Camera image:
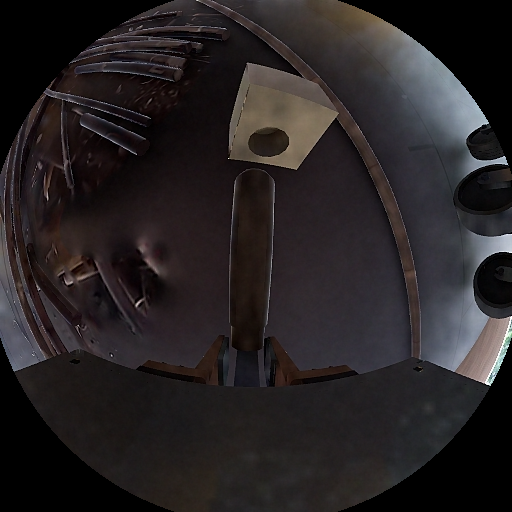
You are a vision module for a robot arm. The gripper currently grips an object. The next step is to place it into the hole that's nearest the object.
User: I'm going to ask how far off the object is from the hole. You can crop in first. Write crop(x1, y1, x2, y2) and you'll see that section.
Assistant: crop(160, 120, 390, 350)
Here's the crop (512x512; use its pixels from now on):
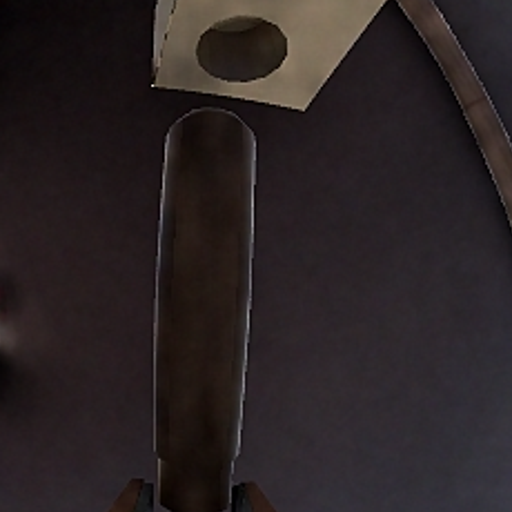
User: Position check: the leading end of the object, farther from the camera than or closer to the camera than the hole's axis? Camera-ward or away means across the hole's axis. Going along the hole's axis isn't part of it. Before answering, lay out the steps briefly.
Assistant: Leading end at (211, 123), hole at (242, 51)
Gap along the axis ≈ 25.1 mm
Pushed straight in, it lands at (207, 73)
Its miss has a component of 18.1 px farther from the camera
Scale that way ≈ 1.97 px/mm
Offset = 18.1 / 1.97 = 9.2 mm
Answer: farther
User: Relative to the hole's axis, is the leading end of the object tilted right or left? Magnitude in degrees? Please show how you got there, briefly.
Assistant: Leading end at (211, 123)
50 mm back along its center line: (204, 270)
If it were straight, that would be at (222, 263)
The difference has a component of 20.3 px left
At about 3.45 px/mm, that's 20.3 / 3.45 = 5.9 mm
Its back end leans asin(5.9 / 50) = 7° that way, so its leading end points right
Answer: 7 degrees right
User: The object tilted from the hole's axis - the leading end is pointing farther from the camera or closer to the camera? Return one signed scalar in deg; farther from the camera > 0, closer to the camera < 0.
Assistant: -7
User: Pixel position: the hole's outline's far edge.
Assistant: (244, 82)
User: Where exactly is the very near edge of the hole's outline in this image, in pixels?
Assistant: (239, 15)
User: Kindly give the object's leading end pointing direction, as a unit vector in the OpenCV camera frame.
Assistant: [0.04, -0.99, 0.12]
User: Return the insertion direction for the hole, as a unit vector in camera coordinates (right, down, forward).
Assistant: [-0.06, -0.97, 0.25]
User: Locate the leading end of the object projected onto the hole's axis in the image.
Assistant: (250, 102)
